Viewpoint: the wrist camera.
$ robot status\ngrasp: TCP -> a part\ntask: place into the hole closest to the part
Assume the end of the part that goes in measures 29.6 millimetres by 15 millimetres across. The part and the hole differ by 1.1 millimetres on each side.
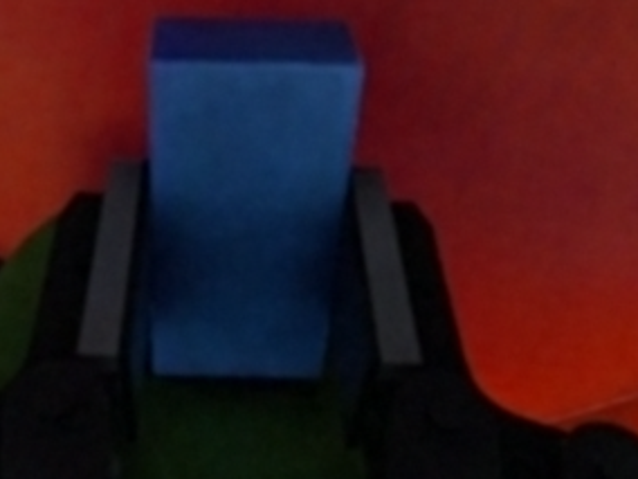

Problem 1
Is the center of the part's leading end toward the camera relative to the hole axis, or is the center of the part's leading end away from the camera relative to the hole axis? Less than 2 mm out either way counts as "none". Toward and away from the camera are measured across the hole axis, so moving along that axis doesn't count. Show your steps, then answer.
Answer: Leading end at (235, 347), hole at (231, 346)
Gap along the axis ≈ 3.3 mm
Pushed straight in, it lands at (232, 358)
Its miss has a component of 11.1 px toward the camera
Scale that way ≈ 4.5 px/mm
Offset = 11.1 / 4.5 = 2.5 mm
Final answer: toward
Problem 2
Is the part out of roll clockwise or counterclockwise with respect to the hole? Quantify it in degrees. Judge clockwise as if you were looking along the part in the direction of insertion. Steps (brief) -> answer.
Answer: Across its leading end, its midline runs from (153, 345) to (317, 349)
Matched to the hole, that would run from (153, 344) to (317, 350)
So it's rolled about 1° counterclockwise
Final answer: counterclockwise, 1°
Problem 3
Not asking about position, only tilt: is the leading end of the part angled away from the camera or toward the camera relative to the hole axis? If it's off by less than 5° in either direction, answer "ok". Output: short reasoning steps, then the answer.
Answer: If it were straight, the part would be seen about 37° from end-on
It's seen about 44° from end-on
Its tail end leans 44 - 37 = 7° away from the camera, so its leading end points toward the camera
Final answer: toward
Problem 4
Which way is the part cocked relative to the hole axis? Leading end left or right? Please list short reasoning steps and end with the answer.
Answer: Leading end at (235, 347)
50 mm back along its center line: (248, 104)
If it were straight, that would be at (297, 137)
The difference has a component of 57.2 px left
At about 6.88 px/mm, that's 57.2 / 6.88 = 8.3 mm
Its tail end leans asin(8.3 / 50) = 10° that way, so its leading end points right
Final answer: right
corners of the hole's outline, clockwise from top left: (150, 297), (312, 319), (317, 398), (141, 375)
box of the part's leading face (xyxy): [150, 315, 321, 381]
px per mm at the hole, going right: 5.4
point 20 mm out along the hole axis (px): (251, 275)
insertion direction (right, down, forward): [-0.16, 0.76, 0.63]
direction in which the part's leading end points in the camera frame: [-0.03, 0.86, 0.51]
